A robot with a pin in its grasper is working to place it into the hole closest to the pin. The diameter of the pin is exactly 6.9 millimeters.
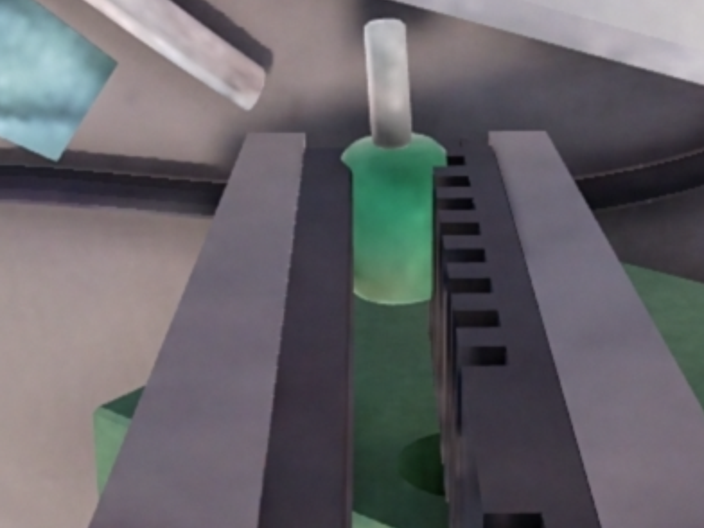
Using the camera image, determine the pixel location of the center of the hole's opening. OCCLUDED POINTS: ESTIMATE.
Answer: (466, 463)
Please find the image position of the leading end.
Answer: (401, 286)
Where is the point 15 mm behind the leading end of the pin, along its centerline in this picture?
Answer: (386, 49)
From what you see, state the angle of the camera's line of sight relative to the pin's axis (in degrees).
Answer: 68°
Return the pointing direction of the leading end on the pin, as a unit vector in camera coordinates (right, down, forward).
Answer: [0.06, 0.95, 0.32]
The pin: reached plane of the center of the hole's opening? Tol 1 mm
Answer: no
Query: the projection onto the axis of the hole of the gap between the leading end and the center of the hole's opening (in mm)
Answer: 9.9 mm
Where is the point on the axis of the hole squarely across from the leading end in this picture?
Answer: (469, 313)
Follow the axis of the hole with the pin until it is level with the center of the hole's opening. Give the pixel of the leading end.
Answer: (401, 431)
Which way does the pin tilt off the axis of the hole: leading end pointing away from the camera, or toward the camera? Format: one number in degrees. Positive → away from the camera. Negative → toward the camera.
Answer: 0
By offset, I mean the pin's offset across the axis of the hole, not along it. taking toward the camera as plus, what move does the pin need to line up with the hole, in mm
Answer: +4.2 mm
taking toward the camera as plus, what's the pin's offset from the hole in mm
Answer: -4.2 mm
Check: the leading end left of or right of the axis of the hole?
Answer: left
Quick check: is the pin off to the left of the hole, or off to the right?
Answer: It's off to the left.
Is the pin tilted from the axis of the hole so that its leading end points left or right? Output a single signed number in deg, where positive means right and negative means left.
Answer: 4
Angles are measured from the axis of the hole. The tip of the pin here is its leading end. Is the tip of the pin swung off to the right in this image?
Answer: Yes.
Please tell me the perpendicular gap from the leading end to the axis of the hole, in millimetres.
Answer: 5.9 mm
